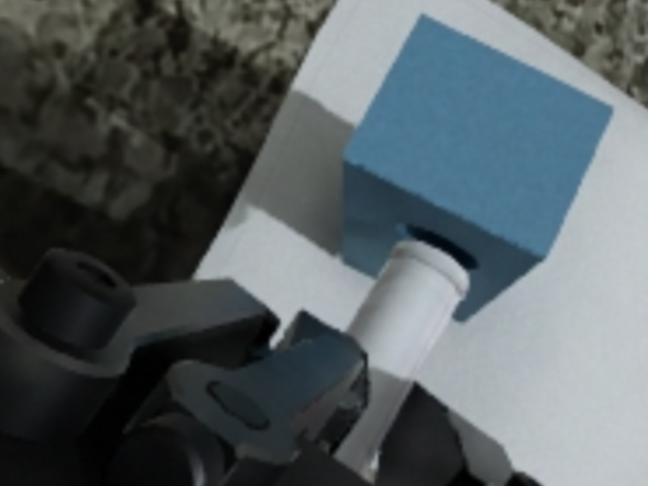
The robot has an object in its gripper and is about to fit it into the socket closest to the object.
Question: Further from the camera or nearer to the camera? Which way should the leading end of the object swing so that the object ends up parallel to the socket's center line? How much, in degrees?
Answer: Nearer, 10 degrees
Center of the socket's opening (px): [437, 247]
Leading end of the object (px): [432, 264]
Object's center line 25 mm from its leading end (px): [375, 365]
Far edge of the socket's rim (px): [432, 256]
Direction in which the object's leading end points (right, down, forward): [0.46, -0.76, 0.45]
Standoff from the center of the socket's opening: 2.9 mm
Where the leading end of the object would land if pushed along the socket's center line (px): [438, 252]
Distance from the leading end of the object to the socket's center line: 4.2 mm
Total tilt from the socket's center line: 11 degrees
